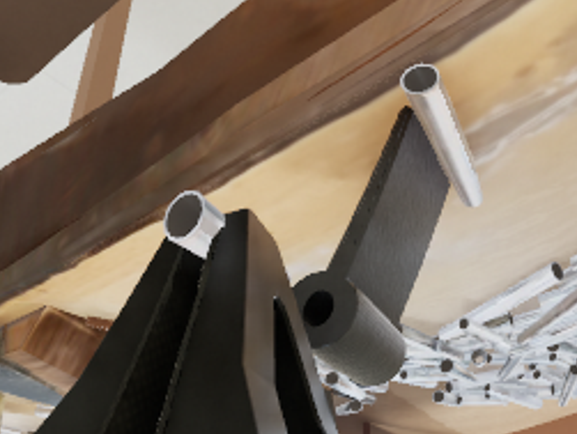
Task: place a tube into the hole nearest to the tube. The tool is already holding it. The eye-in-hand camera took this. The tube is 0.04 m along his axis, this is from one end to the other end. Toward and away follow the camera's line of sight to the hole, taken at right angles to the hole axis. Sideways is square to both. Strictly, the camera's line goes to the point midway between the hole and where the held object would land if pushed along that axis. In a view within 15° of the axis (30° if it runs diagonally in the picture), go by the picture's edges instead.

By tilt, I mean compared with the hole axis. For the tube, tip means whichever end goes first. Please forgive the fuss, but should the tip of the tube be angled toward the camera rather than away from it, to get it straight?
Yes
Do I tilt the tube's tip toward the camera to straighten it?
Yes.
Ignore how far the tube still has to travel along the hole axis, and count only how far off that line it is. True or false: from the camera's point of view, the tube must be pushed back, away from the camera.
False
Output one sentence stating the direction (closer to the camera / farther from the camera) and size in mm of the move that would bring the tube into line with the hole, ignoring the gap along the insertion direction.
Move it 4.7 mm closer to the camera.
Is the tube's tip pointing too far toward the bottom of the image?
No
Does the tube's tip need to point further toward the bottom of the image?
Yes
